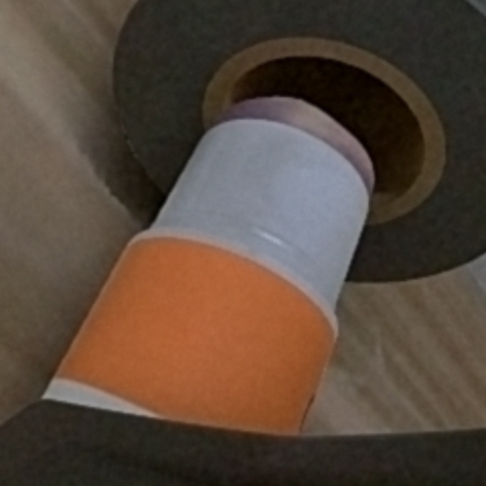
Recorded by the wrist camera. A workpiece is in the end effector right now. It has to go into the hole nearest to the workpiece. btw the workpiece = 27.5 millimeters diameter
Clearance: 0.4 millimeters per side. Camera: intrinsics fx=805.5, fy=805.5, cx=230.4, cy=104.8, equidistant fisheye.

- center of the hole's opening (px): (321, 140)
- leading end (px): (295, 150)
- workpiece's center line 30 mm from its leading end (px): (210, 338)
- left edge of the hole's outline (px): (222, 105)
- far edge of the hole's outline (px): (296, 205)
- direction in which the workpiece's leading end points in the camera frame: [0.37, -0.70, 0.61]
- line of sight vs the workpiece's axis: 53°

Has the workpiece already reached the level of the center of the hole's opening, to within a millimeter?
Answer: yes
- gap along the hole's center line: 1 mm
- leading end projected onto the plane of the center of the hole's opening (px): (297, 146)
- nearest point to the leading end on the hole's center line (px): (319, 145)

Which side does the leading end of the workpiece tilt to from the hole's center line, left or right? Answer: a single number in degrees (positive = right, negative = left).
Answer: +3

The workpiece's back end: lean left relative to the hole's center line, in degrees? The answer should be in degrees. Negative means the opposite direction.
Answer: +3

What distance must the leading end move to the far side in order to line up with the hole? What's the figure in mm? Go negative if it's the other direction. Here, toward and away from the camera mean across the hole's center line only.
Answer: -2

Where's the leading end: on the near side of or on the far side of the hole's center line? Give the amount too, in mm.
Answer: far side, 2 mm

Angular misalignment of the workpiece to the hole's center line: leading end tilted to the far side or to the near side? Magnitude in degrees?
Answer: near side, 7°
